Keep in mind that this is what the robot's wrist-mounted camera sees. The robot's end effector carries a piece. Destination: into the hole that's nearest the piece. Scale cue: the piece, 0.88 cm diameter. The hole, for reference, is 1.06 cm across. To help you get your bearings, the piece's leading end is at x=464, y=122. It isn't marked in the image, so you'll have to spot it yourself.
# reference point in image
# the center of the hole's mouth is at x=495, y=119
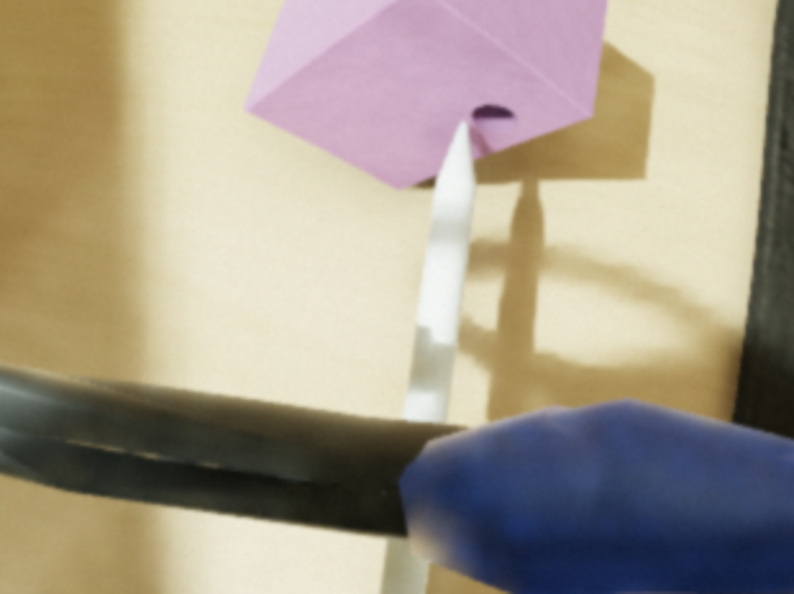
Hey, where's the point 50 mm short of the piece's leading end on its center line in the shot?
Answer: x=437, y=326

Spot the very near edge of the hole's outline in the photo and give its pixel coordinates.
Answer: x=498, y=106

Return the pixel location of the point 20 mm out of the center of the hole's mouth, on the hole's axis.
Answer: x=480, y=192

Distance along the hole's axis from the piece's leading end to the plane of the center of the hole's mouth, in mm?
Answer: 1.6 mm

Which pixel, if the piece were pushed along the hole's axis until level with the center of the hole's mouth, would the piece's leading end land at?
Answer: x=465, y=117

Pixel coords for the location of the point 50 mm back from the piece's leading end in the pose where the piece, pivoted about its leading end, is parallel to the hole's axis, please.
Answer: x=419, y=322

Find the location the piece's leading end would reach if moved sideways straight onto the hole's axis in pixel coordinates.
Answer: x=494, y=124

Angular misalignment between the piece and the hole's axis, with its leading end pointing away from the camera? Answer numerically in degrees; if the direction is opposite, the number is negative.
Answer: -1.0

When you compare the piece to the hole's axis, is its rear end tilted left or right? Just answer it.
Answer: Right

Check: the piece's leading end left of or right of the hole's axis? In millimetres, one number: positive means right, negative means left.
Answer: -6.6

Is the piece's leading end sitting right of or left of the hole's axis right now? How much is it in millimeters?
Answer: Left, 6.6 mm
